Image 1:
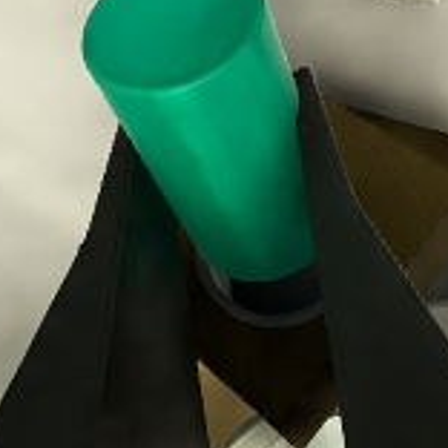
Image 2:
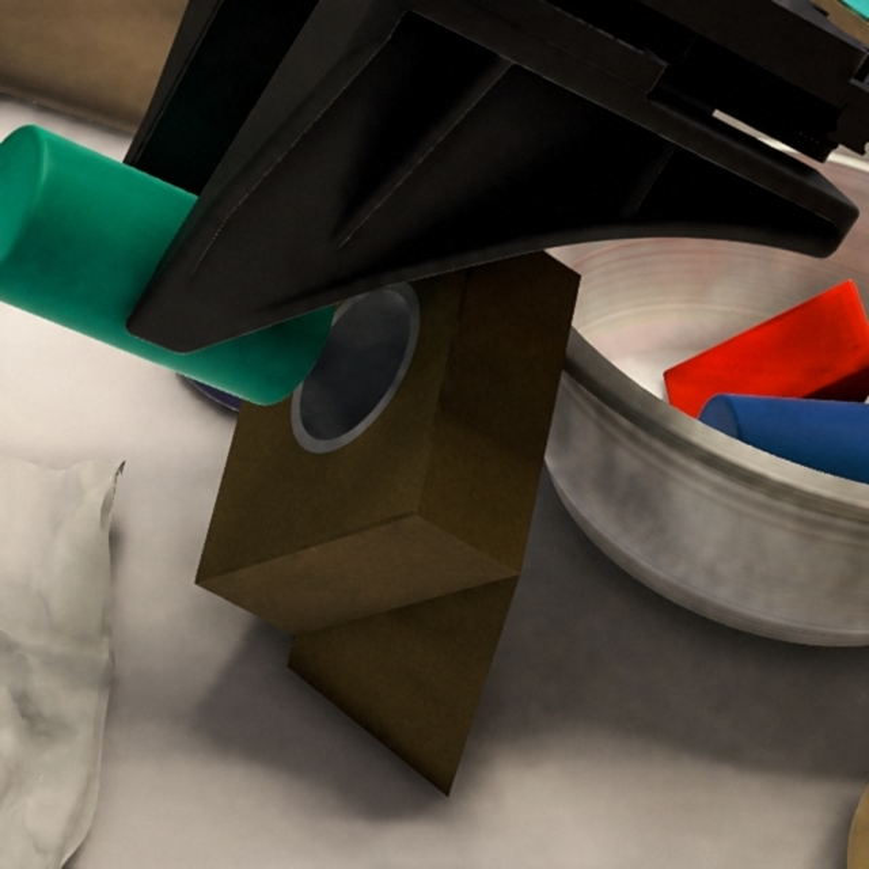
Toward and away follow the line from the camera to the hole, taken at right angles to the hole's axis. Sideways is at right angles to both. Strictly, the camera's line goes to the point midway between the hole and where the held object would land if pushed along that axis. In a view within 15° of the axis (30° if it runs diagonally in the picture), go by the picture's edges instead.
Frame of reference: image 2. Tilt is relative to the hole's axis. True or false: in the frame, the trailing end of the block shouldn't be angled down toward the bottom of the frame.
True
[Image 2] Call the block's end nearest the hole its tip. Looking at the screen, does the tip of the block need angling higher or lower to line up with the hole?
Lower
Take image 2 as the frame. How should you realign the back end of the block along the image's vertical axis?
Tilt it up
